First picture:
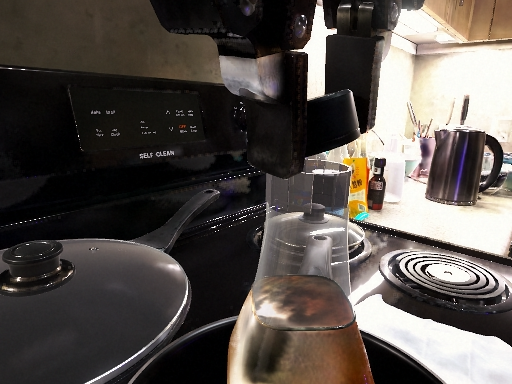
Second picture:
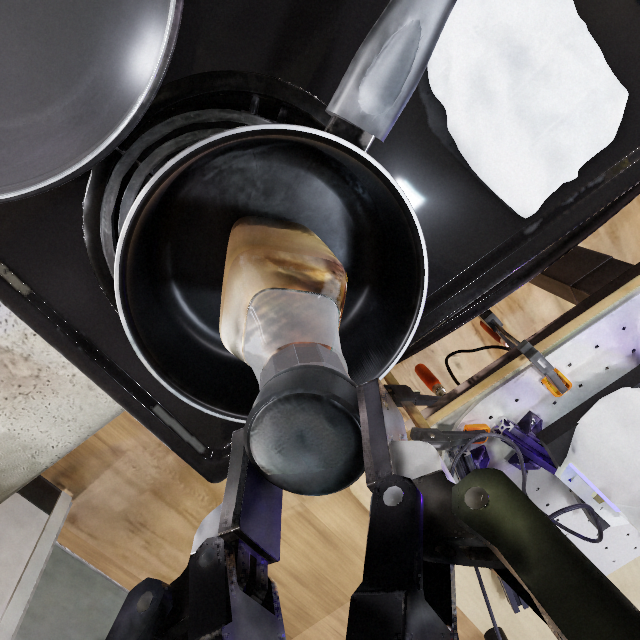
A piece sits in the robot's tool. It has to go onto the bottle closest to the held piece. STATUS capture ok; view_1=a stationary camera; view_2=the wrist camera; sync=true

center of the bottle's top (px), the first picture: [309, 165]
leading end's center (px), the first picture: [310, 150]
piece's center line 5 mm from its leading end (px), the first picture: [307, 138]
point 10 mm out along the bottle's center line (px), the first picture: [310, 140]
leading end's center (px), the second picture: [313, 415]
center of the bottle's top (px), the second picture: [310, 405]
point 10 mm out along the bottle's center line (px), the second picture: [314, 421]
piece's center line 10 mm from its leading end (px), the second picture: [309, 430]
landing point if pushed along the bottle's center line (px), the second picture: [310, 405]
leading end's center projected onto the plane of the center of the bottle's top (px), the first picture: [309, 165]

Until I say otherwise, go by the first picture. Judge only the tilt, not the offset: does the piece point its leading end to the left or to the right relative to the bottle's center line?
right

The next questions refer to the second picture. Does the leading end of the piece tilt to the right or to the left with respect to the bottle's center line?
right

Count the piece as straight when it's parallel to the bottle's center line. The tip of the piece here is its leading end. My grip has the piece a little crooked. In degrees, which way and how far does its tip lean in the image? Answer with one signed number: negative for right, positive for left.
-15°
